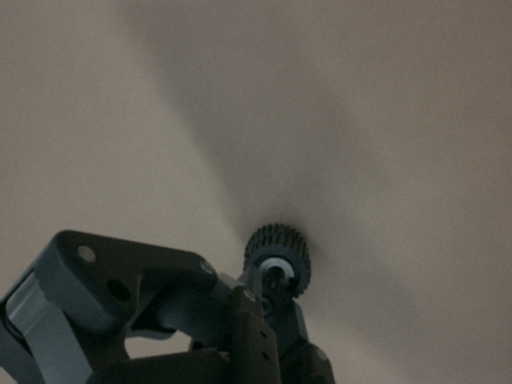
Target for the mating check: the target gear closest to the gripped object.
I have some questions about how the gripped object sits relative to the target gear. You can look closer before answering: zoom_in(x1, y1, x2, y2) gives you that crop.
zoom_in(190, 220, 340, 370)
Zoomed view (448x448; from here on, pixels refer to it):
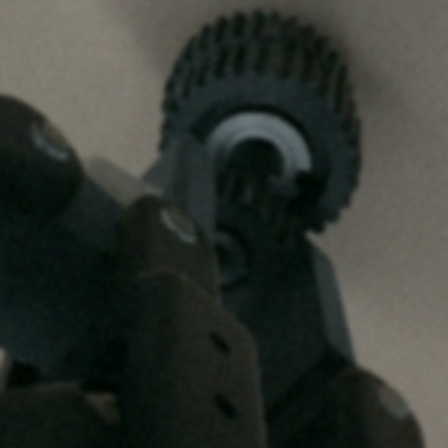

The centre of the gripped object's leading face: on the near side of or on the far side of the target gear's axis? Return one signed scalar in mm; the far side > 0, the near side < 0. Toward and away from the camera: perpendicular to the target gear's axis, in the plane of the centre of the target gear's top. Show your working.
Leading end at (226, 222), target gear at (257, 161)
Gap along the axis ≈ 2.8 mm
Pushed straight on, it lands at (228, 213)
Its miss has a component of 58.2 px to the far side
Scale that way ≈ 5.46 px/mm
Offset = 58.2 / 5.46 = 10.7 mm
Final answer: 10.7
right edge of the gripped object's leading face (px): (294, 242)
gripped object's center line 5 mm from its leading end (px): (221, 240)
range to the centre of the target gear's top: 17.5 cm
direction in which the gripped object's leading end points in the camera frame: [0.18, -0.28, 0.94]
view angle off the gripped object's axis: 33 deg
